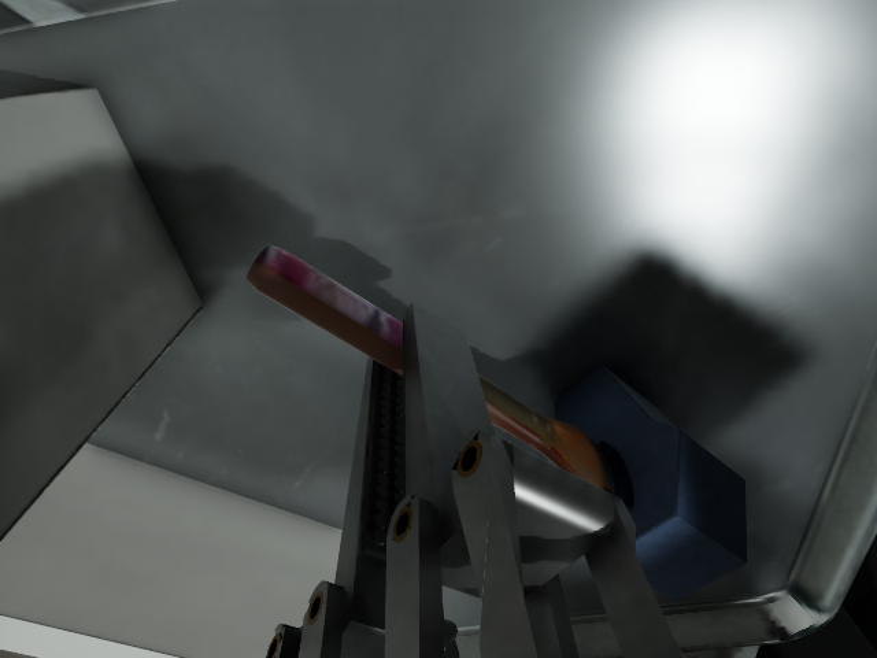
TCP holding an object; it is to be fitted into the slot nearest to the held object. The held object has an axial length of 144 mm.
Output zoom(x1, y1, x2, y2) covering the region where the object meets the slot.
zoom(500, 340, 710, 550)
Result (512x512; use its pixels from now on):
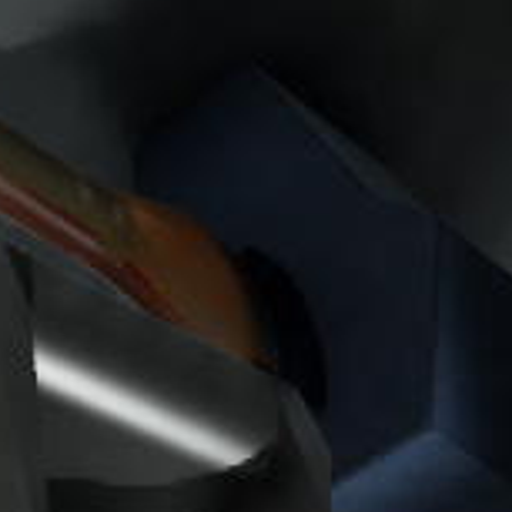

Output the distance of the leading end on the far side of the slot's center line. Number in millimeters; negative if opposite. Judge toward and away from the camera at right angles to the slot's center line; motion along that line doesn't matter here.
0.0

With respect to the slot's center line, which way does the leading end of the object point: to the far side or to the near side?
near side

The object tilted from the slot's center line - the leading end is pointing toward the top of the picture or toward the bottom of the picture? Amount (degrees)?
2° up

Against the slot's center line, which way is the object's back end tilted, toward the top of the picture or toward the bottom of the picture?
down

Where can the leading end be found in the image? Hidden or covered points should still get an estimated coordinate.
[261, 325]

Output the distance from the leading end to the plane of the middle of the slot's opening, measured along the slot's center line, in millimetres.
3.0

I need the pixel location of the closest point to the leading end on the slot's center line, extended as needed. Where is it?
[263, 323]

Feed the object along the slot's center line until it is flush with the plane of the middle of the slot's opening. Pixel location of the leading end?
[274, 333]
